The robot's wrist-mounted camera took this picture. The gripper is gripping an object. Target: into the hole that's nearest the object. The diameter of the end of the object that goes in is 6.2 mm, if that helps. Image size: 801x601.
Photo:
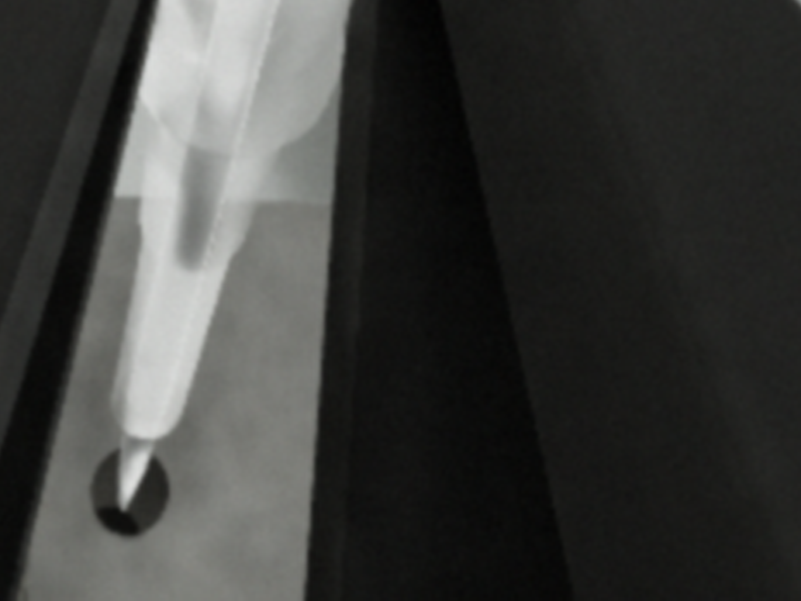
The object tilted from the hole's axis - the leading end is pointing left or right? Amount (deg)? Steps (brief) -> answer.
Leading end at [126, 486]
50 mm back along its center line: [204, 174]
If it were straight, that would be at [179, 348]
The difference has a component of 22.5 px right
At about 15.63 px/mm, that's 22.5 / 15.63 = 1.4 mm
Its back end leans asin(1.4 / 50) = 2° that way, so its leading end points left
Answer: 2° left
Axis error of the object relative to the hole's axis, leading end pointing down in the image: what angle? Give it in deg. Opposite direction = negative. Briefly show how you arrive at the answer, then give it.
Leading end at [126, 486]
50 mm back along its center line: [204, 174]
If it were straight, that would be at [179, 348]
The difference has a component of 181.6 px up in the image
At about 16.07 px/mm, that's 181.6 / 16.07 = 11.3 mm
Its back end leans asin(11.3 / 50) = 13° that way, so its leading end points down in the image
Answer: 13
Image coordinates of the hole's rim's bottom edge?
[127, 536]
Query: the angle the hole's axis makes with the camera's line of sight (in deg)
9
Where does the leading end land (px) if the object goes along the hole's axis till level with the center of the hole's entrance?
[124, 490]
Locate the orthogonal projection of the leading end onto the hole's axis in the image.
[131, 486]
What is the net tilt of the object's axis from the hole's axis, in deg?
13
